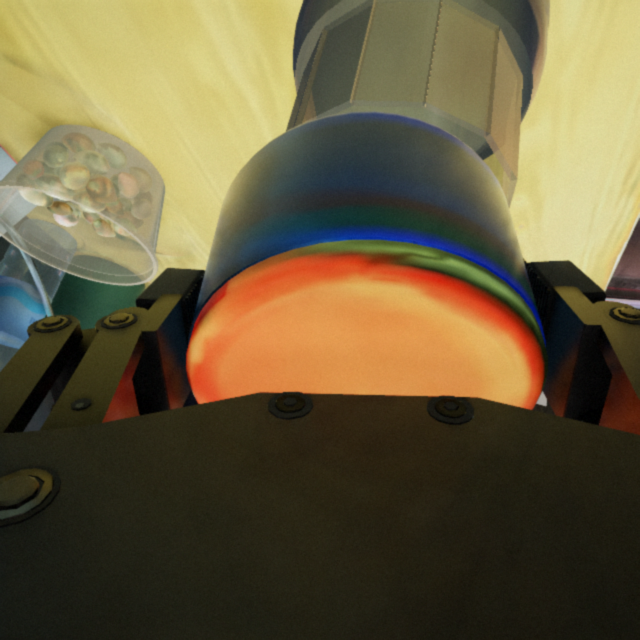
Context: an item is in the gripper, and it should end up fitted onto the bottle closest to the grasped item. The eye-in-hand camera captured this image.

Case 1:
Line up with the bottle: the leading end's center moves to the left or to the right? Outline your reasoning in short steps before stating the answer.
Leading end at [361, 247], bottle at [391, 194]
Gap along the axis ≈ 17.4 mm
Pushed straight on, it lands at [373, 186]
Its miss has a component of 19.2 px to the left
Scale that way ≈ 4.2 px/mm
Offset = 19.2 / 4.2 = 4.6 mm
=> right
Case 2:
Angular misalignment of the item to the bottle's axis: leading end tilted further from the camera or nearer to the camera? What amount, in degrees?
further, 19°
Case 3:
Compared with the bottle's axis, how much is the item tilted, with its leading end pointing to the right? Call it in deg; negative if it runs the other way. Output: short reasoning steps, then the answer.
Leading end at [361, 247]
30 mm back along its center line: [361, 350]
If it were straight, that would be at [336, 372]
The difference has a component of 21.0 px to the right
At about 5.21 px/mm, that's 21.0 / 5.21 = 4.0 mm
Its tail end leans asin(4.0 / 30) = 8° that way, so its leading end points to the left
=> -8
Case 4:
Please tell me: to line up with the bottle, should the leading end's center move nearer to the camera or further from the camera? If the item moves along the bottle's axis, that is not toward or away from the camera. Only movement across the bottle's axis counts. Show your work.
Leading end at [361, 247], bottle at [391, 194]
Gap along the axis ≈ 17.4 mm
Pushed straight on, it lands at [373, 186]
Its miss has a component of 5.2 px nearer to the camera
Scale that way ≈ 2.73 px/mm
Offset = 5.2 / 2.73 = 1.9 mm
=> further
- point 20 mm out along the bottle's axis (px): [378, 265]
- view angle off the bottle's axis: 51°
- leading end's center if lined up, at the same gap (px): [380, 255]
